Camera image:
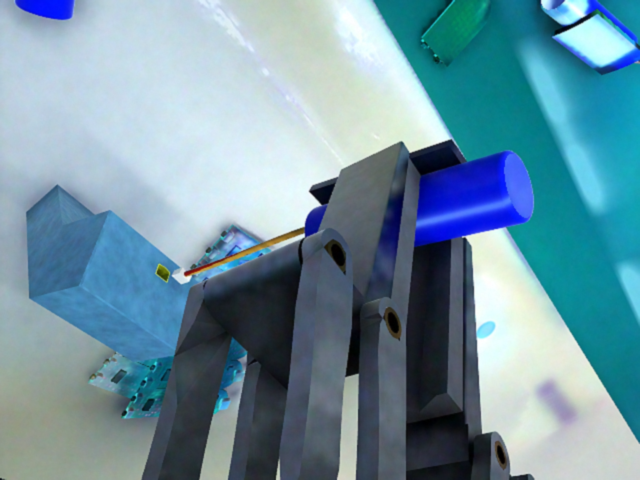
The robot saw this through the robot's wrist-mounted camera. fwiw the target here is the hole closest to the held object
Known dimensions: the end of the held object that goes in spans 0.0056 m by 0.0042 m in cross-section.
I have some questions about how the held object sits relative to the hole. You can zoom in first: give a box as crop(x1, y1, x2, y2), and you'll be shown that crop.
crop(140, 230, 250, 340)
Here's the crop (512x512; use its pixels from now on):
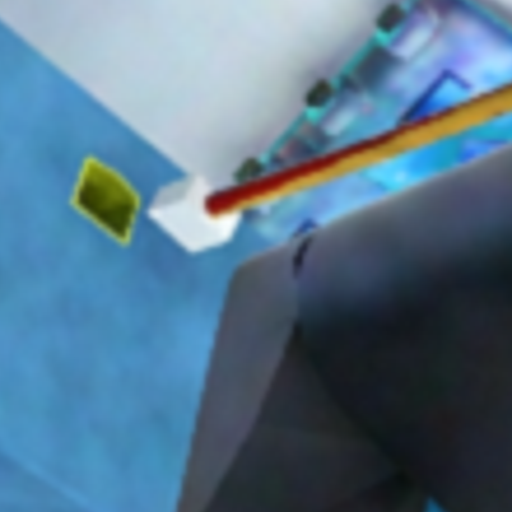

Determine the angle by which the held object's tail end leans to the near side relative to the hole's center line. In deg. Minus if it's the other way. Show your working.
If it were straight, the held object would be seen about 49° from end-on
It's seen about 37° from end-on
Its tail end leans 49 - 37 = 12° to the near side, so its leading end points to the far side
Answer: 12

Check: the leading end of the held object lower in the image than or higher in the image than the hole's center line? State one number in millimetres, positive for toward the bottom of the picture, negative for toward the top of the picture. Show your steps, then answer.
Leading end at (176, 218), hole at (107, 198)
Gap along the axis ≈ 5.5 mm
Pushed straight in, it lands at (128, 229)
Its miss has a component of 35.3 px toward the bottom of the picture
Scale that way ≈ 11.35 px/mm
Offset = 35.3 / 11.35 = 3.1 mm
Answer: 3.1

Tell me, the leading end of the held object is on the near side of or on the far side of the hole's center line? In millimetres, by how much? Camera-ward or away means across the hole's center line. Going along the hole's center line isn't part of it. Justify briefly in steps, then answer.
Leading end at (176, 218), hole at (107, 198)
Gap along the axis ≈ 5.5 mm
Pushed straight in, it lands at (128, 229)
Its miss has a component of 13.3 px to the far side
Scale that way ≈ 7.78 px/mm
Offset = 13.3 / 7.78 = 1.7 mm
Answer: 1.7 mm to the far side

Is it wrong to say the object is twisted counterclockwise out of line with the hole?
Yes

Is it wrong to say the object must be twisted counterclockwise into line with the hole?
No
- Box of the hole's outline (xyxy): [77, 163, 135, 238]
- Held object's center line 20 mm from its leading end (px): (322, 180)
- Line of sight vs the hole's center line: 48 degrees
